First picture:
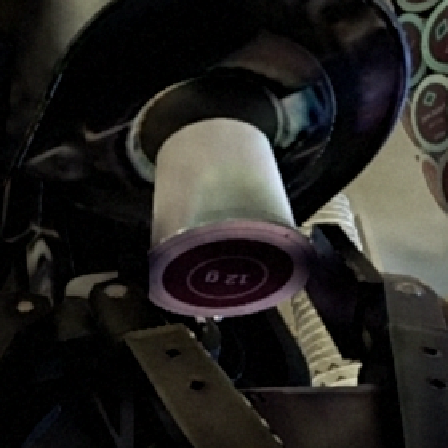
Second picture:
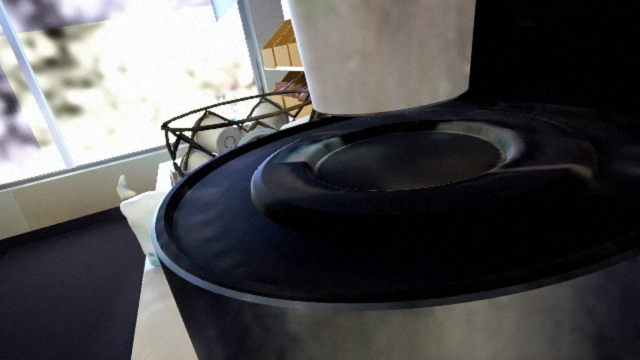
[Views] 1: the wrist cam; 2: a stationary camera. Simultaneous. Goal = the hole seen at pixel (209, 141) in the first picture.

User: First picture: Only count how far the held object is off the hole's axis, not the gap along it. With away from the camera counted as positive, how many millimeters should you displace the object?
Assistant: 5.8 mm
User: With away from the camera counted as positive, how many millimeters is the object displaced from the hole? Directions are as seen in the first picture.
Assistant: -5.8 mm
